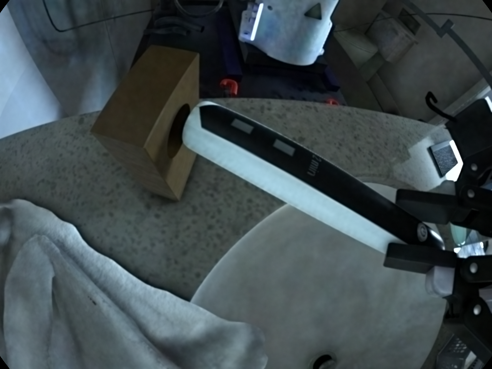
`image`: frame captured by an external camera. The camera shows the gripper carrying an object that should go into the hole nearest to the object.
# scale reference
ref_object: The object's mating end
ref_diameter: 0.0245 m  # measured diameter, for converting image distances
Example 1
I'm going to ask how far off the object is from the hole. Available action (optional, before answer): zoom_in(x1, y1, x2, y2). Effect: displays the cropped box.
zoom_in(140, 10, 380, 250)
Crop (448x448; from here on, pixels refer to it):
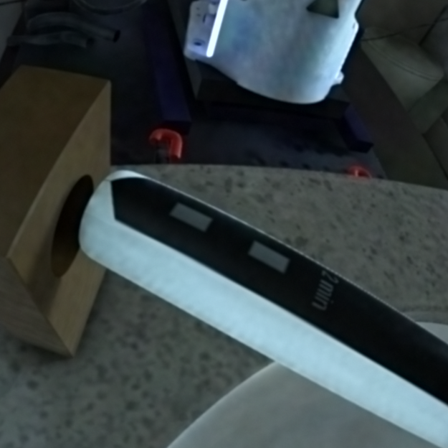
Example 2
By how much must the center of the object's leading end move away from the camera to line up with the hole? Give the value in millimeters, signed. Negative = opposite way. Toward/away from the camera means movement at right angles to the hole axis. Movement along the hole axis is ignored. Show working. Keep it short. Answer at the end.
Leading end at [103, 211], hole at [73, 226]
Gap along the axis ≈ 7.2 mm
Pushed straight in, it lands at [76, 203]
Its miss has a component of 3.8 px toward the camera
Scale that way ≈ 1.09 px/mm
Offset = 3.8 / 1.09 = 3.5 mm
So: 3.5
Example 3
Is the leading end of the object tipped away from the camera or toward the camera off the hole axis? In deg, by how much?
Away, 9°
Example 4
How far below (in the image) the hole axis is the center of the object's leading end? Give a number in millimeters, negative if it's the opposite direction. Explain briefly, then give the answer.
Leading end at [103, 211], hole at [73, 226]
Gap along the axis ≈ 7.2 mm
Pushed straight in, it lands at [76, 203]
Its miss has a component of 22.9 px up in the image
Scale that way ≈ 3.93 px/mm
Offset = 22.9 / 3.93 = 5.8 mm
So: -5.8
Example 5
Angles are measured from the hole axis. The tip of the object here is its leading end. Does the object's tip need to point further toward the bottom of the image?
Yes
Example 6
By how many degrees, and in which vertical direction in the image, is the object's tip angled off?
8° up
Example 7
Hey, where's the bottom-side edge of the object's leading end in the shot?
[84, 253]
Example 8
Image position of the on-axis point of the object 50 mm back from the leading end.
[288, 302]
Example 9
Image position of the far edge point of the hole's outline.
[86, 228]
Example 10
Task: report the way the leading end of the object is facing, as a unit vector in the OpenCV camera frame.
[-0.89, -0.46, 0.03]
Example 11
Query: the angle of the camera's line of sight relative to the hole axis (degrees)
74°
